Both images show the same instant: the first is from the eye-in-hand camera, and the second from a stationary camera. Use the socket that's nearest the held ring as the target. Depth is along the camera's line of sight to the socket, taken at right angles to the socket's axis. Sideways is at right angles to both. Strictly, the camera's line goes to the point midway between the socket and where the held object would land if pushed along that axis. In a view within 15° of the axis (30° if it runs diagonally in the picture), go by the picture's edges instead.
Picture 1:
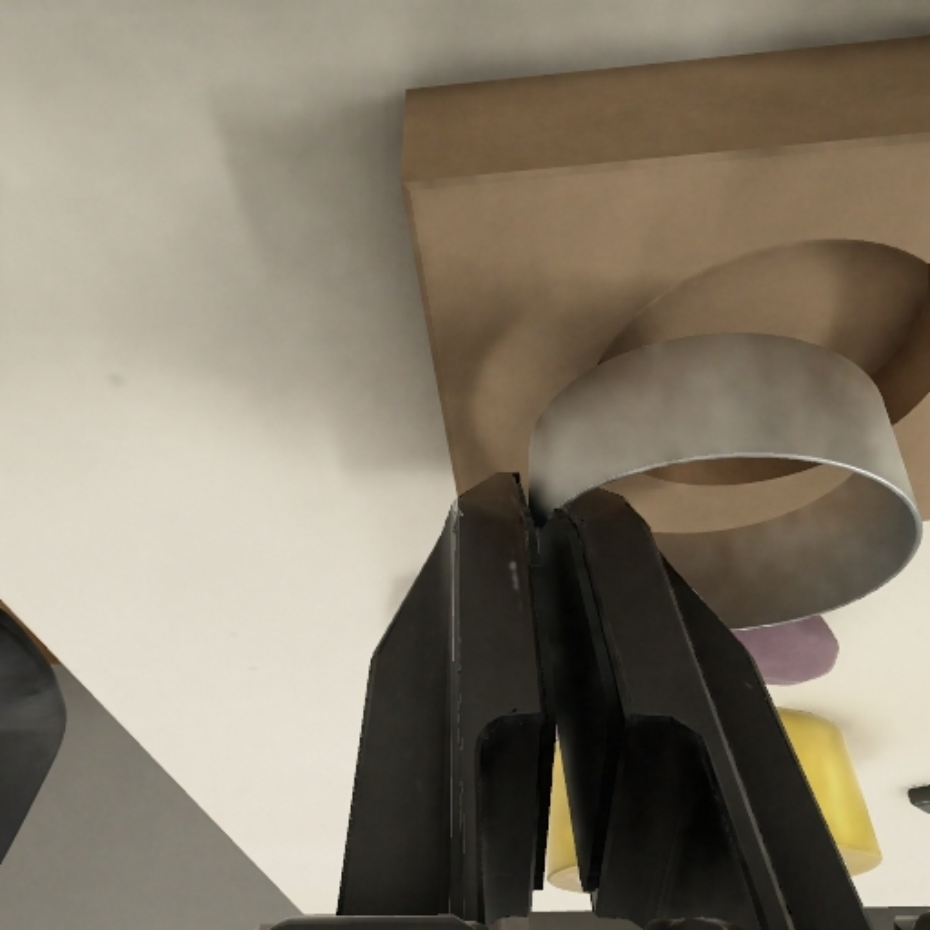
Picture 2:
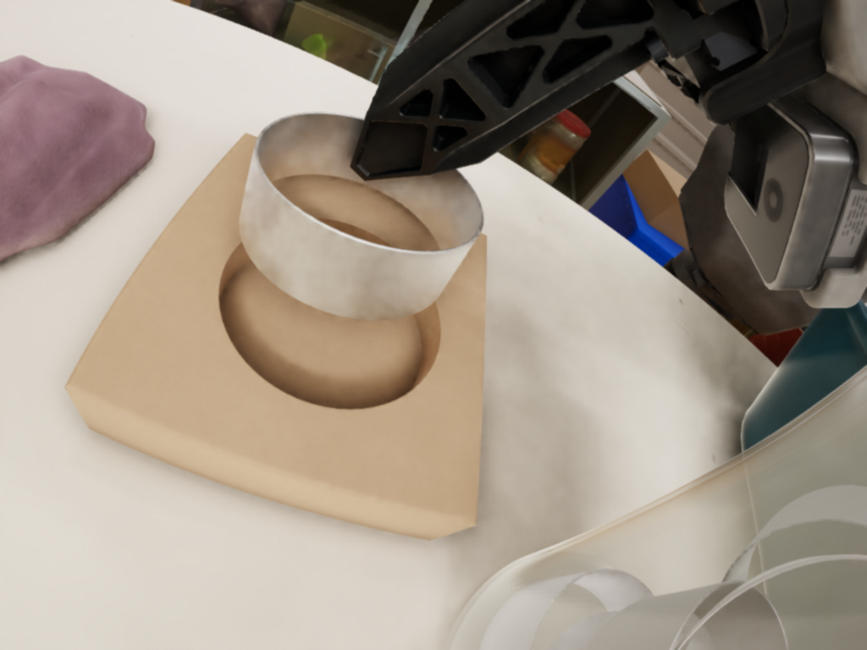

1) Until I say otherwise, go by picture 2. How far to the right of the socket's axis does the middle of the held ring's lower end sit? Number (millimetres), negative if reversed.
-3.6
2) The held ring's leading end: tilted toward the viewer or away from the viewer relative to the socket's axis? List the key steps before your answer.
If it were straight, the held ring would be seen about 49° from end-on
It's seen about 53° from end-on
Its back end leans 53 - 49 = 4° away from the viewer, so its leading end points toward the viewer
Final answer: toward
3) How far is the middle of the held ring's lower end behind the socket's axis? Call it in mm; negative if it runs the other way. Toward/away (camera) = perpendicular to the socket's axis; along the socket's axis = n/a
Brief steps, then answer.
Picture 2: leading end at [347, 235], socket at [336, 300]
Picture 1: leading end at [697, 451], socket at [763, 385]
Let g be the gap along the axis, d the offset away from picture 2's camera, and s the offset to the right in picture 2
s ≈ -3.6 mm
In picture 2 it looks 13.7 mm out along the axis: 0.65 g + 0.76 d + 0.02 s = 13.7
In picture 1 it looks 5.9 mm out along the axis: 0.78 g - 0.29 d - 0.55 s = 5.9
Solving: g = 8.9 mm, d = 10.5 mm
Final answer: +10.5
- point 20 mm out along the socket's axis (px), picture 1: [803, 500]
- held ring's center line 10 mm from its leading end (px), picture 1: [705, 512]
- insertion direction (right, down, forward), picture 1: [-0.02, -0.80, 0.60]
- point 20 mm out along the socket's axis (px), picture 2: [367, 236]
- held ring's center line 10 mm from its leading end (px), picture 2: [363, 198]
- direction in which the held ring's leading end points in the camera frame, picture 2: [-0.42, 0.62, 0.66]
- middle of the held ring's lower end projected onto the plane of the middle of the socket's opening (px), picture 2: [336, 261]
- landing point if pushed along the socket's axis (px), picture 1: [685, 403]
